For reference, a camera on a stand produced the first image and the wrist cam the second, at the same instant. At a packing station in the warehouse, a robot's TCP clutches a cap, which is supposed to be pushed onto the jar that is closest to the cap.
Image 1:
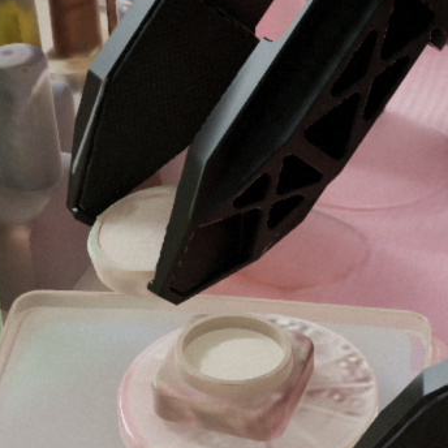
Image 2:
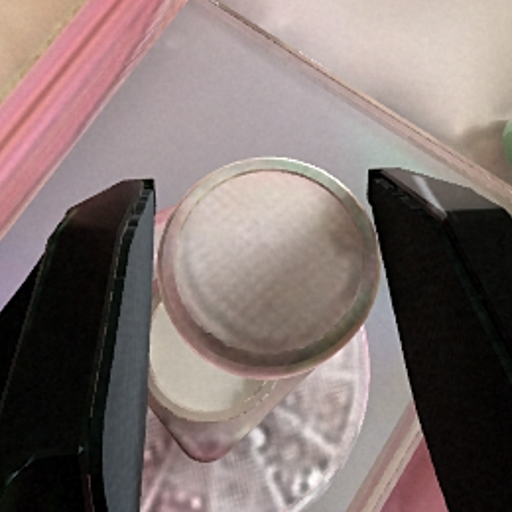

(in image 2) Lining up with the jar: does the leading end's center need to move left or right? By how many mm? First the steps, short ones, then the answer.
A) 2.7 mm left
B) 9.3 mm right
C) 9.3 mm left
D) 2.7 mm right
Leading end at (267, 268), jar at (212, 340)
Gap along the axis ≈ 23.4 mm
Pushed straight on, it lands at (265, 279)
Its miss has a component of 53.5 px right
Scale that way ≈ 5.75 px/mm
Offset = 53.5 / 5.75 = 9.3 mm
So: C
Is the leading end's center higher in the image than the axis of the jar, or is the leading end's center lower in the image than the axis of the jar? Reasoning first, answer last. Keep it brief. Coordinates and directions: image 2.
Leading end at (267, 268), jar at (212, 340)
Gap along the axis ≈ 23.4 mm
Pushed straight on, it lands at (265, 279)
Its miss has a component of 61.0 px up in the image
Scale that way ≈ 6.15 px/mm
Offset = 61.0 / 6.15 = 9.9 mm
So: higher
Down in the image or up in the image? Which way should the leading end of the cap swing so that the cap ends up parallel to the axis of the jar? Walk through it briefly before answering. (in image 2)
Leading end at (267, 268)
10 mm back along its center line: (271, 247)
If it were straight, that would be at (268, 262)
The difference has a component of 14.4 px up in the image
At about 7.8 px/mm, that's 14.4 / 7.8 = 1.8 mm
Its back end leans asin(1.8 / 10) = 10° that way, so its leading end points down in the image
So: up
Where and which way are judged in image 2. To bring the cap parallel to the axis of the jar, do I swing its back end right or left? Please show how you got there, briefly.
Leading end at (267, 268)
10 mm back along its center line: (271, 247)
If it were straight, that would be at (268, 262)
The difference has a component of 3.3 px right
At about 7.5 px/mm, that's 3.3 / 7.5 = 0.4 mm
Its back end leans asin(0.4 / 10) = 2° that way, so its leading end points left
So: left
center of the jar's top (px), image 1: (233, 347)
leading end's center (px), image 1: (166, 250)
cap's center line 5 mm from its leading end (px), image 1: (160, 232)
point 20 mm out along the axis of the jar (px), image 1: (229, 272)
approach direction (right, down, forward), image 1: [-0.01, 0.78, 0.63]
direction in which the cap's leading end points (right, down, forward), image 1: [0.17, 0.73, 0.66]
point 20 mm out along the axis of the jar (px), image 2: (204, 341)
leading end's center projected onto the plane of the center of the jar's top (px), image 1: (172, 338)
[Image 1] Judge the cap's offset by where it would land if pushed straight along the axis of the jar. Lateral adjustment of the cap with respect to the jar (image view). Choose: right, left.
Right
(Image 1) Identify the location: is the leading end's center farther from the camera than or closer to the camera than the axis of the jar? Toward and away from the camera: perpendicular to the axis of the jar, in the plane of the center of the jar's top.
farther
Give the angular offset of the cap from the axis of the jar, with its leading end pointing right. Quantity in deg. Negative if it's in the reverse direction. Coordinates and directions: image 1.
11
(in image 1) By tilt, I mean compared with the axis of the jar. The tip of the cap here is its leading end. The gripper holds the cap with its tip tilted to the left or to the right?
The tip is tilted to the right.
